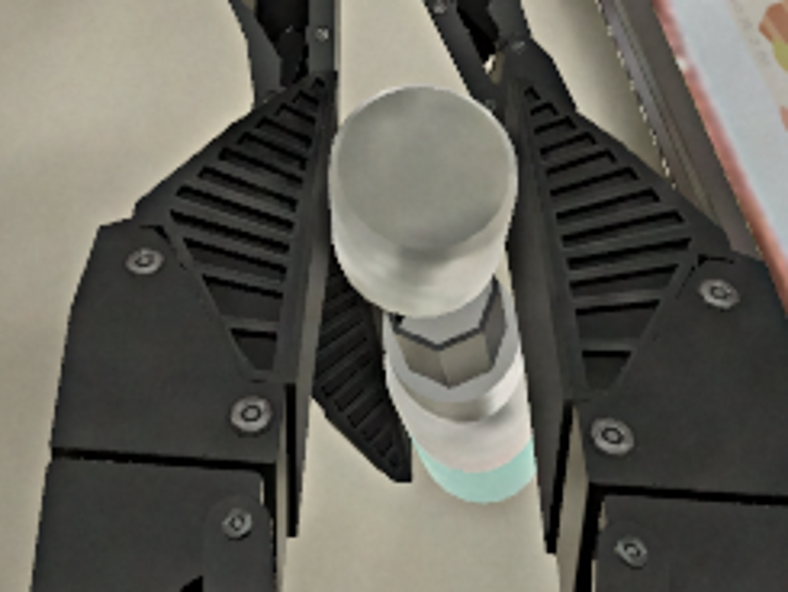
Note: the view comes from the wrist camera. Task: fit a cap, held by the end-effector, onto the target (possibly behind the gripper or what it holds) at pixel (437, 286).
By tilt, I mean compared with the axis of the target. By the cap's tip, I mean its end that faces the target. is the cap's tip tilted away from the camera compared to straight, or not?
yes
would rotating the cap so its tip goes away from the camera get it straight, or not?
no
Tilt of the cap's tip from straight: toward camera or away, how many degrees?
Away, 4°
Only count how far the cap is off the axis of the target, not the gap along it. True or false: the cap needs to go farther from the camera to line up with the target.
True
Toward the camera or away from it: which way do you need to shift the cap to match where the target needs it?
Away
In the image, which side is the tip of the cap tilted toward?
Left
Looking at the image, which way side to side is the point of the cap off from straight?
Left
